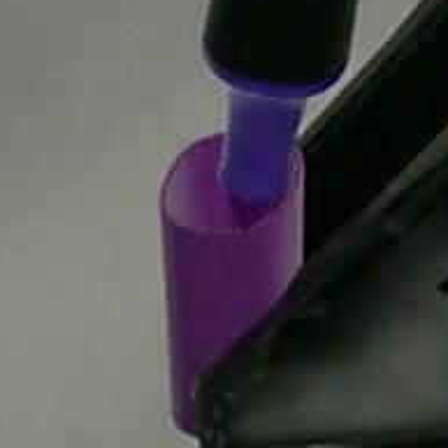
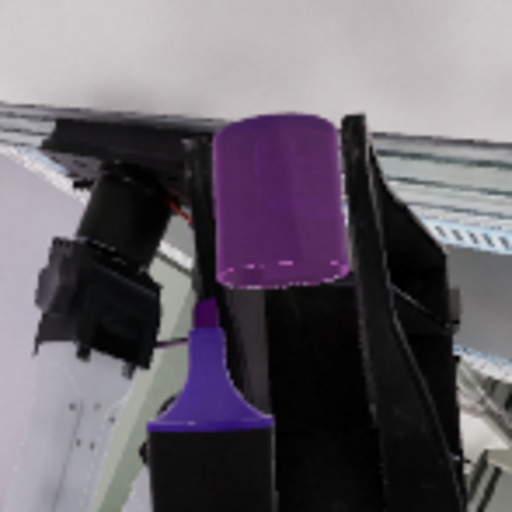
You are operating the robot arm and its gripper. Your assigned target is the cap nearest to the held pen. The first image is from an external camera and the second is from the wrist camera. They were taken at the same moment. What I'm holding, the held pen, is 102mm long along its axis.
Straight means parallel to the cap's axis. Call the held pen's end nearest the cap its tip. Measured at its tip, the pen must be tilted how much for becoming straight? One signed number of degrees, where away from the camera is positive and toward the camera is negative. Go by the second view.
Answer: +10°

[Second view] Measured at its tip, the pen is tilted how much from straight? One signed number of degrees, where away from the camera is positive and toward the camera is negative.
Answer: -10°

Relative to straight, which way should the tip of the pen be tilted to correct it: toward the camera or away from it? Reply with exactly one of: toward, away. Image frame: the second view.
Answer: away

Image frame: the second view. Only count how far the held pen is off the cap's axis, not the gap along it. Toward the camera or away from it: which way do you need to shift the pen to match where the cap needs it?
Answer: Toward

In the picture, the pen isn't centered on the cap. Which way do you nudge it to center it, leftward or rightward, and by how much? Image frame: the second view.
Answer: Rightward, 16.6 mm

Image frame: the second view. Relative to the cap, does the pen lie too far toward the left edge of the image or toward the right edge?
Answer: It lies too far toward the left edge.
